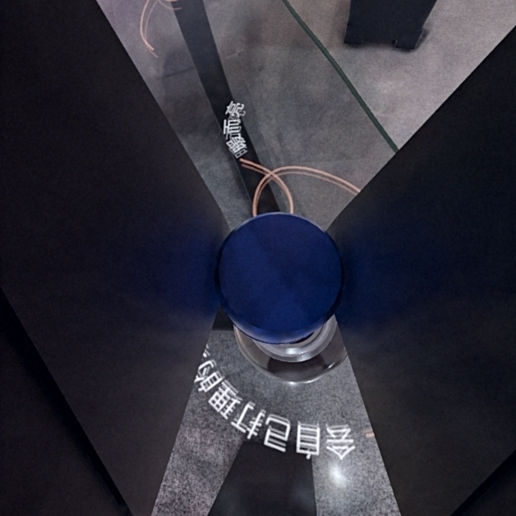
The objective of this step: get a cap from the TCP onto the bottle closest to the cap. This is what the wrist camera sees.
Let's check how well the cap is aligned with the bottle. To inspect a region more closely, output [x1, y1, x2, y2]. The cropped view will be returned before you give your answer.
[180, 180, 430, 430]
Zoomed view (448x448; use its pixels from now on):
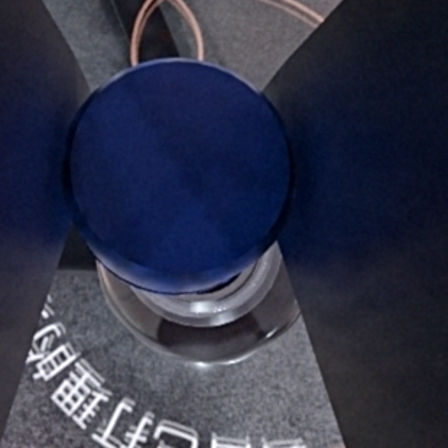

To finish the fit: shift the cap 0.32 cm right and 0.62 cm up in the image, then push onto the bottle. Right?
No. That move goes the wrong way. Swing the cap's top 7.0° left and 4.6° down in the image, pivoting on its lower end. Shift the cap 0.32 cm right and 0.62 cm down in the image. Then slide it straight on.

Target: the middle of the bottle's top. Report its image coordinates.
(195, 235)

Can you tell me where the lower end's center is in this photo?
(172, 193)

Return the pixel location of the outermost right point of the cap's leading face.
(270, 194)

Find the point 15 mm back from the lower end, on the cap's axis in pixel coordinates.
(177, 169)

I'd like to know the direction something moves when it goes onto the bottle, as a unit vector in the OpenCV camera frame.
[0.13, 0.23, 0.96]

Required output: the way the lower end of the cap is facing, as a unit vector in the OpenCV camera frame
[0.01, 0.31, 0.95]

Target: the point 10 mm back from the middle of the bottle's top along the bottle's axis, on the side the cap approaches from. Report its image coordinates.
(193, 232)

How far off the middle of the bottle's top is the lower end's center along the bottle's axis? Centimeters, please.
Hard to tell when looking along the axis: probably 0.20 to 1.30 cm. A side view would help.

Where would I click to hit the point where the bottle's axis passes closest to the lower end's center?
(193, 233)

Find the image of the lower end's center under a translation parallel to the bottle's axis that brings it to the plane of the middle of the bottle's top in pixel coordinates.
(176, 200)
